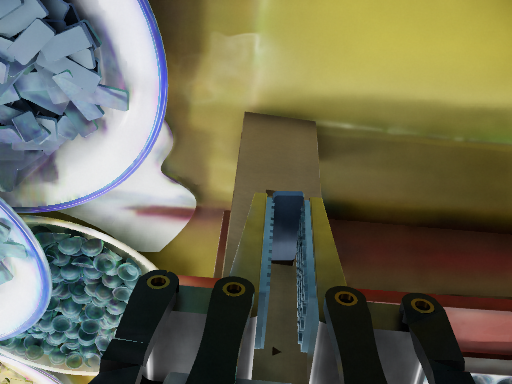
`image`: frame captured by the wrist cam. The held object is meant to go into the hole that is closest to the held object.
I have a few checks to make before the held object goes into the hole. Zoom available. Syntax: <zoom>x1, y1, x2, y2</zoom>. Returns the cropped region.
<zoom>200, 150, 340, 290</zoom>
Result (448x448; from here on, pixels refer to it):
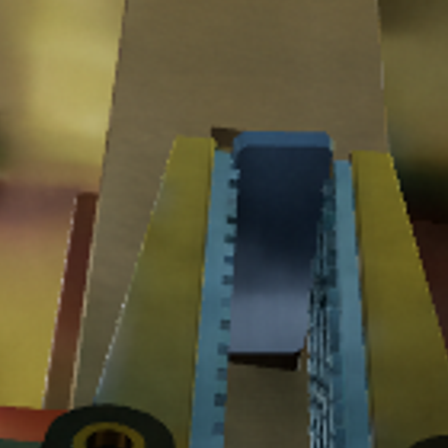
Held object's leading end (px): (259, 348)
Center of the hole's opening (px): (249, 352)
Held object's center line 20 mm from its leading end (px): (273, 230)
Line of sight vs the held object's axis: 46.1°
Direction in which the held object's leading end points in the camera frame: [-0.06, 0.80, 0.60]
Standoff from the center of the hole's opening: 7.7 mm
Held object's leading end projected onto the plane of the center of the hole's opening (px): (249, 389)
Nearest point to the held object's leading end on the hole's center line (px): (258, 312)
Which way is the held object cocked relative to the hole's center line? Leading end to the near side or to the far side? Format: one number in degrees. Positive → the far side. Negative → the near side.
-0.5
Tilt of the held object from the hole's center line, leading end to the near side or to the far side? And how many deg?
Near side, 0.5°
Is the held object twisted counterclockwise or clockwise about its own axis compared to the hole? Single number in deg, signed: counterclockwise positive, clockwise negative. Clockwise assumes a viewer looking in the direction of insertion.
6.7
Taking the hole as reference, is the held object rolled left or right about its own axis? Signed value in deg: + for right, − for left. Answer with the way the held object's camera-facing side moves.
6.7
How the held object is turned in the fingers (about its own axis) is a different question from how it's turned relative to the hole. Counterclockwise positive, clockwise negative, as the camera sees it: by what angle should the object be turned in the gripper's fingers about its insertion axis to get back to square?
-7.8°
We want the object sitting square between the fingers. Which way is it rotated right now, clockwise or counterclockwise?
Right now it's rotated counterclockwise, by 7.8°.
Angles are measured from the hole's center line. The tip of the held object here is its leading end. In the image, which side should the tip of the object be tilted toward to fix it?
Left
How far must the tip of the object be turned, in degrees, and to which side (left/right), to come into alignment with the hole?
4.0 degrees, left
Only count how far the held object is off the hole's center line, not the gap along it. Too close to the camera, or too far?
Too close.
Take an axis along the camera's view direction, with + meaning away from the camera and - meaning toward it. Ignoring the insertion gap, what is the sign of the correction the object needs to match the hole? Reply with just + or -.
+
